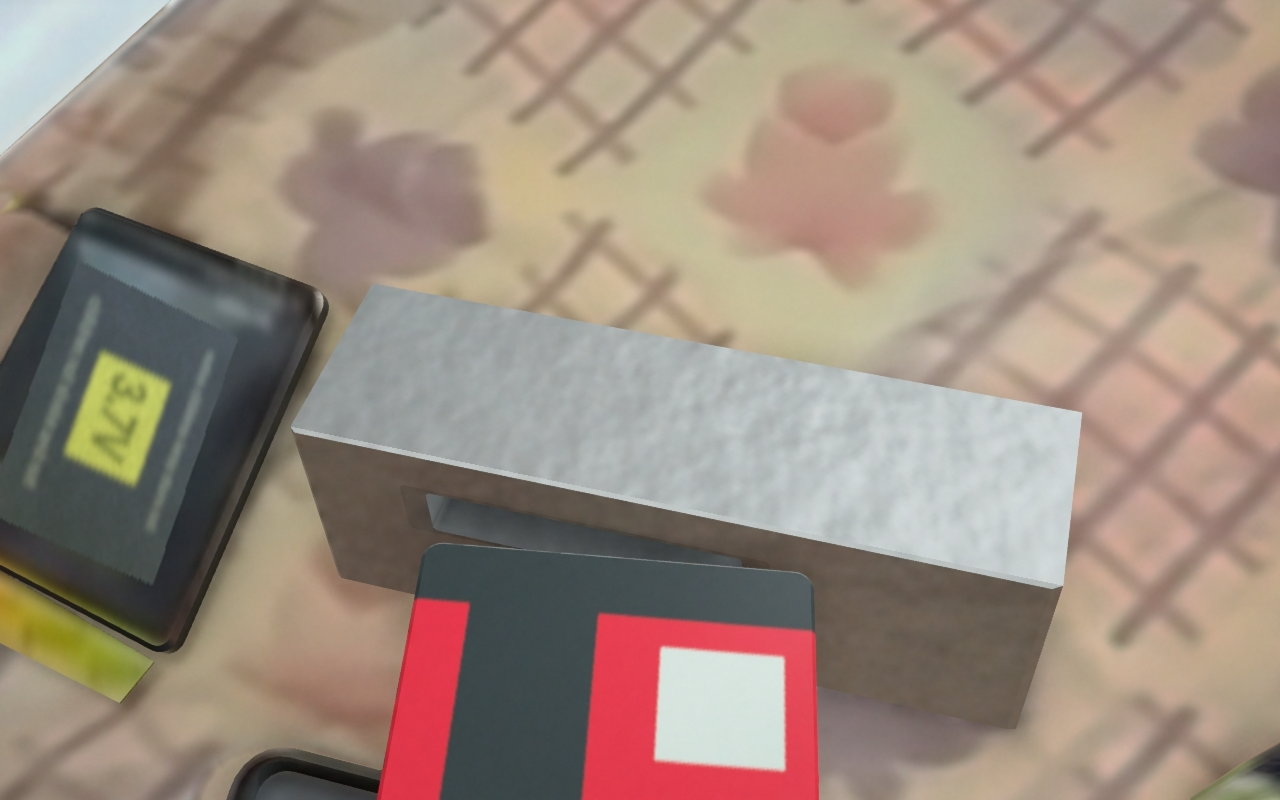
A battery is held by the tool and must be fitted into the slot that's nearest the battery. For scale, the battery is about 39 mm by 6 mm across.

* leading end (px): (618, 571)
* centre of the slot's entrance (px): (581, 544)
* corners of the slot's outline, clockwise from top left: (425, 492), (742, 559), (740, 596), (433, 529)
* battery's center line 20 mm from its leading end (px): (603, 752)
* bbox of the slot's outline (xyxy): [425, 492, 742, 596]
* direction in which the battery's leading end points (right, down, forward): [0.06, -0.76, 0.65]
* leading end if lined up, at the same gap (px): (531, 677)
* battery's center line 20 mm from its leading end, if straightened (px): (557, 744)
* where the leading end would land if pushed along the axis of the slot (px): (668, 428)
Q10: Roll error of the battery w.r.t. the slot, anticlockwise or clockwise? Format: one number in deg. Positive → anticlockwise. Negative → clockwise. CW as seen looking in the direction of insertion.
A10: -5.5
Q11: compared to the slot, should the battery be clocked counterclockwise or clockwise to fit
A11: counterclockwise
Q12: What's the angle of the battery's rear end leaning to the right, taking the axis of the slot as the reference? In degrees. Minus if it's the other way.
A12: 12.3
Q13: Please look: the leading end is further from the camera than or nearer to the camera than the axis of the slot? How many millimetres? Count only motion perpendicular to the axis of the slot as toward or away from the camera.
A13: nearer, 27.8 mm
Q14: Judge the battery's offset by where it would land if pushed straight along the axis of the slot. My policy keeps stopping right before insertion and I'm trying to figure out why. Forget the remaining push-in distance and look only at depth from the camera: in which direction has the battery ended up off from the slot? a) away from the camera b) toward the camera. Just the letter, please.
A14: b
